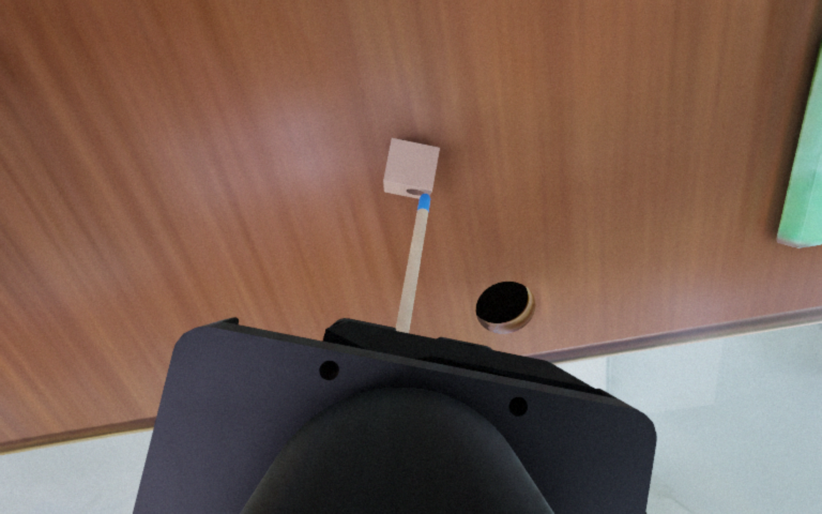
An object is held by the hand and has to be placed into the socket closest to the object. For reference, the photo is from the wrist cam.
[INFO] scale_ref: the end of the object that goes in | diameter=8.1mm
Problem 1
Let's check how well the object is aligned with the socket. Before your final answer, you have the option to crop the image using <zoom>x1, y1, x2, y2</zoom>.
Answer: <zoom>360, 150, 470, 260</zoom>
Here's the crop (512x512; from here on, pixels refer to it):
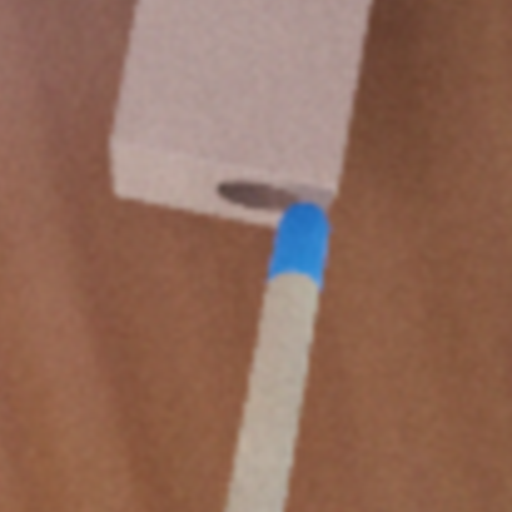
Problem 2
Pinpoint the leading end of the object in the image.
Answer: [306, 215]
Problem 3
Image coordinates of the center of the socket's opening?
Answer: [258, 196]
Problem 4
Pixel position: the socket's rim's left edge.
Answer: [215, 188]
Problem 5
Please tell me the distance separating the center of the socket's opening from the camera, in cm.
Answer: 22.5 cm
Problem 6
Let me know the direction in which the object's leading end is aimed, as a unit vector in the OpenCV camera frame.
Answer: [0.15, -0.85, 0.50]
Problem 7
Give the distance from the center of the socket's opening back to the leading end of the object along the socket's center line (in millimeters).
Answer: 1
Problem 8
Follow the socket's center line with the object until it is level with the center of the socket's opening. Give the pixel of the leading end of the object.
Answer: [307, 206]
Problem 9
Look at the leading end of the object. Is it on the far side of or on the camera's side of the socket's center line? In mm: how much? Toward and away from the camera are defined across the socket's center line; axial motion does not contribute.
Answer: Can't tell exactly from this view: probably between 5 mm to the camera's side and 6 mm to the far side. A closer look or another angle would help.
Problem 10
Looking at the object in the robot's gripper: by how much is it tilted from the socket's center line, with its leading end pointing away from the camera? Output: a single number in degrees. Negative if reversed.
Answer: +24
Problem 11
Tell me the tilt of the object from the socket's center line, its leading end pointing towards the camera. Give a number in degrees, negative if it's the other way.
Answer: -24
